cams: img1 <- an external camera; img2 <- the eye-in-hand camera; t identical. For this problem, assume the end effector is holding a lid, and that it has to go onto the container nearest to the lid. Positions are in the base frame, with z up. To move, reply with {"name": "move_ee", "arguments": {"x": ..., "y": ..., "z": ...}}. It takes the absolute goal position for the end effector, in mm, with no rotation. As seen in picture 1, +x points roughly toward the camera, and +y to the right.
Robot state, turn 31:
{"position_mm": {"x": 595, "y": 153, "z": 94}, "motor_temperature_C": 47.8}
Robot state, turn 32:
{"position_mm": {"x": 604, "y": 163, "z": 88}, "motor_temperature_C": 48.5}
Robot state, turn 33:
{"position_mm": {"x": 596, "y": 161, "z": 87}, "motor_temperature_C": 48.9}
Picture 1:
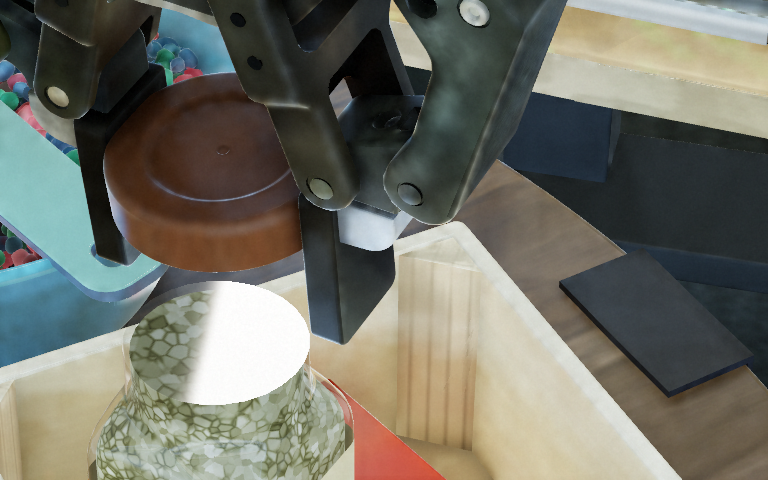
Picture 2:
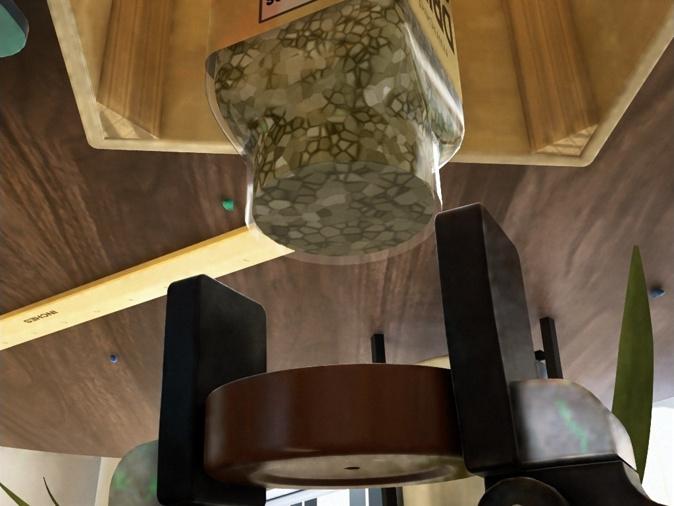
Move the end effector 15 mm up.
{"name": "move_ee", "arguments": {"x": 596, "y": 161, "z": 102}}
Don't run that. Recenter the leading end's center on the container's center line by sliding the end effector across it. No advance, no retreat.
{"name": "move_ee", "arguments": {"x": 598, "y": 157, "z": 87}}
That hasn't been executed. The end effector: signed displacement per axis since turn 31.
{"x": 1, "y": 8, "z": -7}
